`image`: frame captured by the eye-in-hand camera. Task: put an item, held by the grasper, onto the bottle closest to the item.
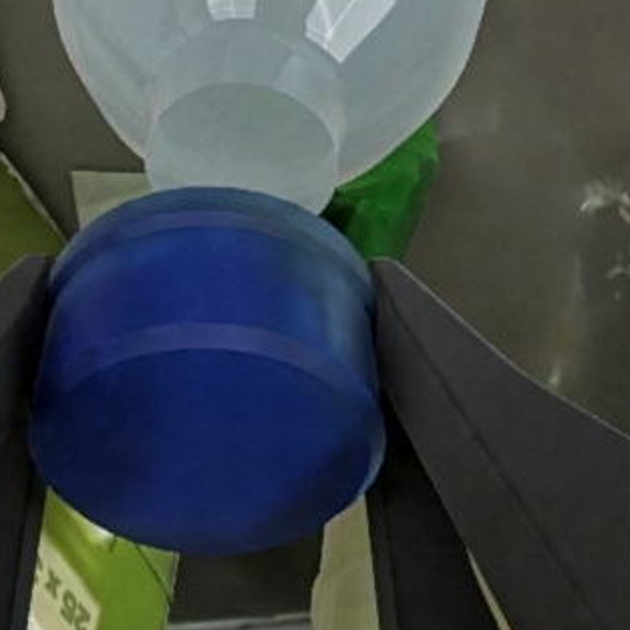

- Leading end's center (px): (210, 320)
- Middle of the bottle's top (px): (240, 166)
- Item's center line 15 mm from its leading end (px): (207, 424)
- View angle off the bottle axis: 35 degrees
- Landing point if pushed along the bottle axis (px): (236, 150)
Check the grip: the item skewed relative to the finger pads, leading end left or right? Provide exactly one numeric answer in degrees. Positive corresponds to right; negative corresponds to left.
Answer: 1
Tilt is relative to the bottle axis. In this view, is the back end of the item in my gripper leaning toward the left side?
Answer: No
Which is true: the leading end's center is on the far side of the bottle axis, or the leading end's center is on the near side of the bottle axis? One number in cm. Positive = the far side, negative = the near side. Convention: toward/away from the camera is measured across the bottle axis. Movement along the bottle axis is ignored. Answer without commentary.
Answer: -0.3
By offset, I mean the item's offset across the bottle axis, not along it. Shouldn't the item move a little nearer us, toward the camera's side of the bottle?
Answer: No
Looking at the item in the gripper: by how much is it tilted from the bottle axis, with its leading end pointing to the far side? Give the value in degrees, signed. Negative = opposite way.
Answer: 1
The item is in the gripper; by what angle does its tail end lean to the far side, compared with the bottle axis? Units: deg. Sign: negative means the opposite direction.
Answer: -1
